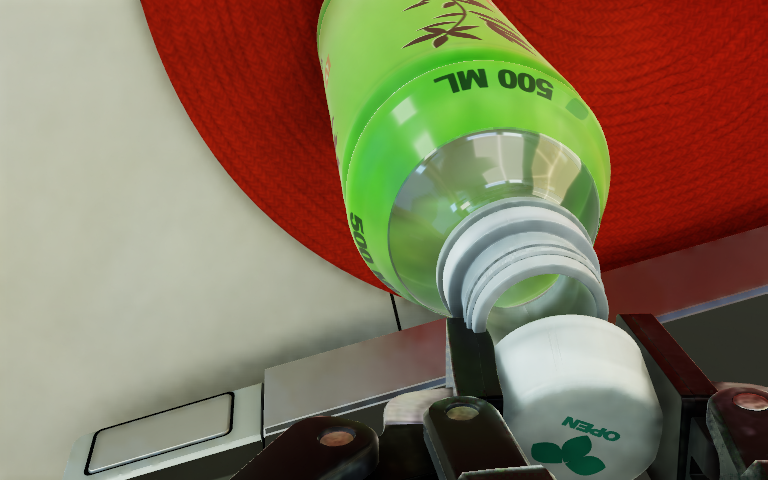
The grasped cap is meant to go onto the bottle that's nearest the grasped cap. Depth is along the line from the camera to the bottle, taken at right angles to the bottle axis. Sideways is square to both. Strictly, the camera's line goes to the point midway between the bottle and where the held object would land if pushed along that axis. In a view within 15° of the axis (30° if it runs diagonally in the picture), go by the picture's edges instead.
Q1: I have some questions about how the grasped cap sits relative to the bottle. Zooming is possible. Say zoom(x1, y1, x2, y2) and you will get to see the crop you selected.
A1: zoom(360, 140, 700, 480)
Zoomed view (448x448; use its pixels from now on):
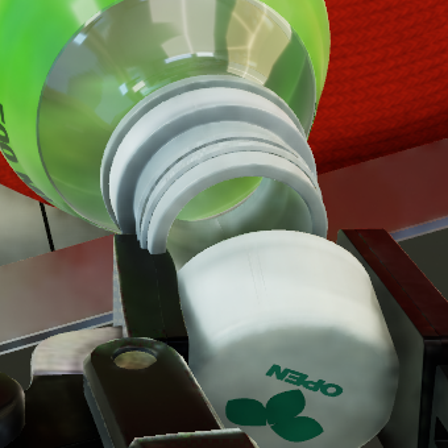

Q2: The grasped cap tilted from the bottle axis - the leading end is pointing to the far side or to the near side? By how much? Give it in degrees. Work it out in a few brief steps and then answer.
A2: Leading end at [264, 307]
10 mm back along its center line: [277, 360]
If it were straight, that would be at [286, 354]
The difference has a component of 3.0 px to the far side
At about 5.65 px/mm, that's 3.0 / 5.65 = 0.5 mm
Its tail end leans asin(0.5 / 10) = 3° that way, so its leading end points to the near side
So: 3° to the near side

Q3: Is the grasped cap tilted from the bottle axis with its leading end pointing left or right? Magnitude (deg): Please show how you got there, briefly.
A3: Leading end at [264, 307]
10 mm back along its center line: [277, 360]
If it were straight, that would be at [286, 354]
The difference has a component of 11.0 px left
At about 7.62 px/mm, that's 11.0 / 7.62 = 1.4 mm
Its tail end leans asin(1.4 / 10) = 8° that way, so its leading end points right
So: 8° right

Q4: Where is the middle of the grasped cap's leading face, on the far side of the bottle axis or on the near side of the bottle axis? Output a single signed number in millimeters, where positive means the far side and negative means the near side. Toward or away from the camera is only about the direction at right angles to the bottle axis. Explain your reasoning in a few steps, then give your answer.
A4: Leading end at [264, 307], bottle at [240, 242]
Gap along the axis ≈ 5.1 mm
Pushed straight on, it lands at [253, 286]
Its miss has a component of 45.7 px to the far side
Scale that way ≈ 5.56 px/mm
Offset = 45.7 / 5.56 = 8.2 mm
So: 8.2

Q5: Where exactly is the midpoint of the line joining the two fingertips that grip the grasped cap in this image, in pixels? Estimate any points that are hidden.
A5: [247, 292]

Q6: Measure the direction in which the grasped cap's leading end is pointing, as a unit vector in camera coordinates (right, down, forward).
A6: [0.00, -0.58, 0.82]

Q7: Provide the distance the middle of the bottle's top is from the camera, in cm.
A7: 16.2 cm
